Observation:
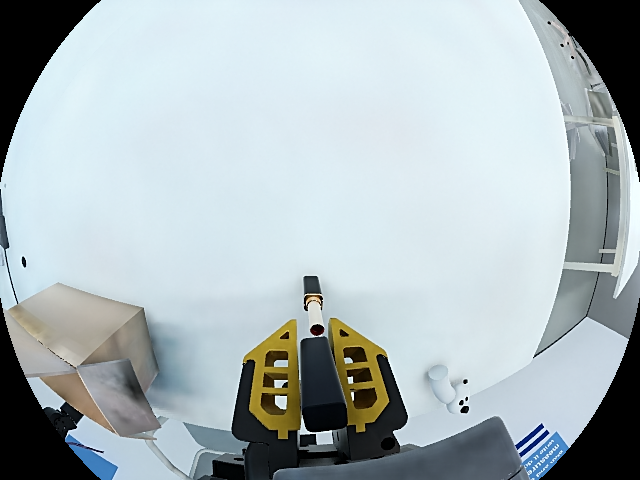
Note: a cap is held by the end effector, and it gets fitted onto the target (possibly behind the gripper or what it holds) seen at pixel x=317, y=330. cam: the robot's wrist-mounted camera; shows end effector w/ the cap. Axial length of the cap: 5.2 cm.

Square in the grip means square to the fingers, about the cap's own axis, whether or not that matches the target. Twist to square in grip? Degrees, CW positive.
+6°

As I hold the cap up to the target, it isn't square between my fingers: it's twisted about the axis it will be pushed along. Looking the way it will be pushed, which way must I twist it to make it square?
Clockwise

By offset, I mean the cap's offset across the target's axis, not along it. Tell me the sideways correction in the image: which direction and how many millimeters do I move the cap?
Right, 2.5 mm

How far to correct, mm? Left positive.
-2.5 mm

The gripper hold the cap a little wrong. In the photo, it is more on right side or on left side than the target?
Left side

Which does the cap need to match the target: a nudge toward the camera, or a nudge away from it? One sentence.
It needs a nudge away from the camera.

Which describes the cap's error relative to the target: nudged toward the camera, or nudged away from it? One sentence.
It's nudged toward the camera.

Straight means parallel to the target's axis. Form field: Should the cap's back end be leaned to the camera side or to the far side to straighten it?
The back end should be leaned 10° to the far side.

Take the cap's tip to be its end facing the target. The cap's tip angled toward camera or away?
away
